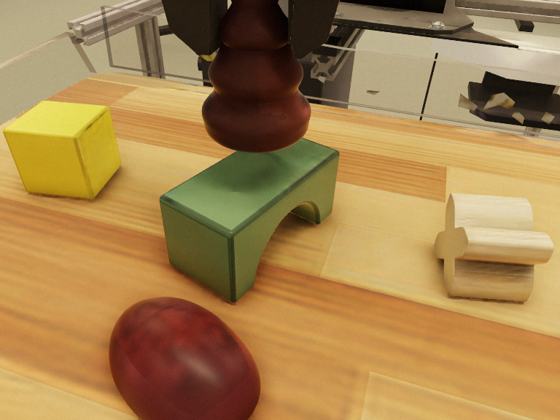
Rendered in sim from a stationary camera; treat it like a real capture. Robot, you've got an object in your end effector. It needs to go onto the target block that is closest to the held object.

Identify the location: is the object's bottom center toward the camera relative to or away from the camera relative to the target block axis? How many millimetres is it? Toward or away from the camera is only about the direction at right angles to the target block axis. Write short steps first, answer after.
Bottom at (257, 132), target block at (257, 170)
Gap along the axis ≈ 12.9 mm
Pushed straight on, it lands at (257, 167)
Its miss has a component of 3.5 px away from the camera
Scale that way ≈ 1.59 px/mm
Offset = 3.5 / 1.59 = 2.2 mm
Final answer: away, 2.2 mm
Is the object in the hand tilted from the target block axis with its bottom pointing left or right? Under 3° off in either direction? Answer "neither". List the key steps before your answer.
Bottom at (257, 132)
30 mm back along its center line: (255, 35)
If it were straight, that would be at (256, 35)
The difference has a component of 1.2 px left
At about 3.61 px/mm, that's 1.2 / 3.61 = 0.3 mm
Its back end leans asin(0.3 / 30) = 1° that way, so its bottom points right
Final answer: neither
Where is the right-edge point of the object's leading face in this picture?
(304, 132)
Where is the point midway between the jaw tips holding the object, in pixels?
(256, 47)
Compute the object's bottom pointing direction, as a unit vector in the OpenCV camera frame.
[-0.02, 0.79, 0.61]
